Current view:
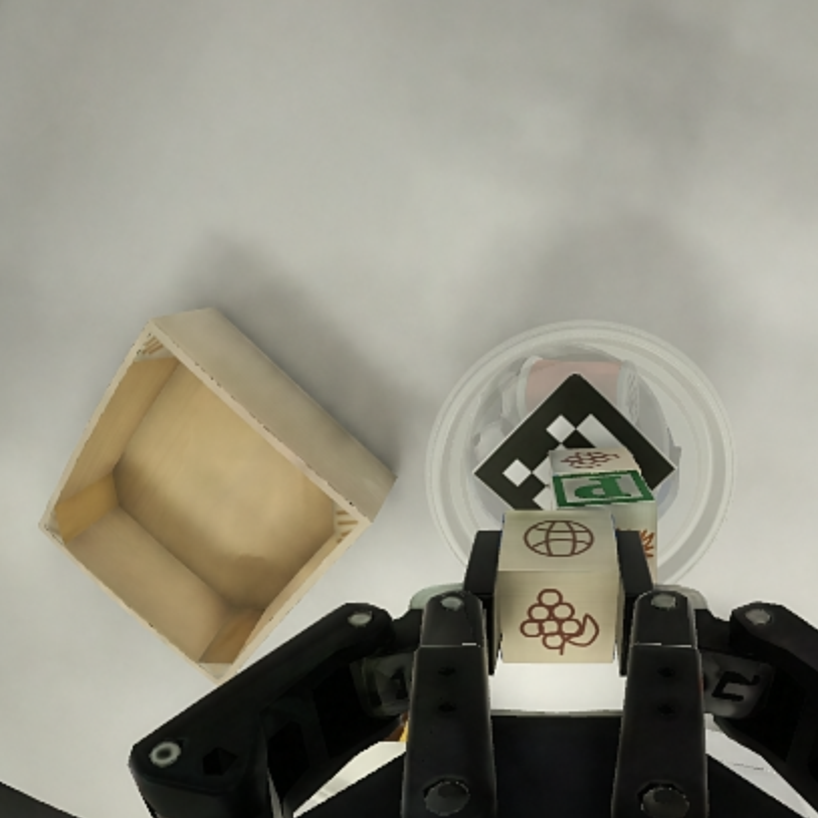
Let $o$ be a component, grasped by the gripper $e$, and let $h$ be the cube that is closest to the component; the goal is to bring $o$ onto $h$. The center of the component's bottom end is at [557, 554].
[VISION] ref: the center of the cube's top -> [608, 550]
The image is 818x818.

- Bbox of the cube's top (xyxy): [555, 499, 658, 598]
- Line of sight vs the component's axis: 33°
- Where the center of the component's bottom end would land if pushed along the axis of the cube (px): [556, 546]
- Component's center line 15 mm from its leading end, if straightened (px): [561, 579]
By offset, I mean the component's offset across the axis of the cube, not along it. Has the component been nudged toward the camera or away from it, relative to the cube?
Toward it
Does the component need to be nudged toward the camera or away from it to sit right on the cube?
Away from it
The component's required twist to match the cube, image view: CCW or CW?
CCW
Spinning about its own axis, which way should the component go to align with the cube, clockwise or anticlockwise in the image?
It should go anticlockwise.
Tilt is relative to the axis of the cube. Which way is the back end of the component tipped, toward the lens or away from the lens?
Away from the lens
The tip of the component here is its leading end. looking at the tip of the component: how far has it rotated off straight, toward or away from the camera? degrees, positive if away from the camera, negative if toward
-7°
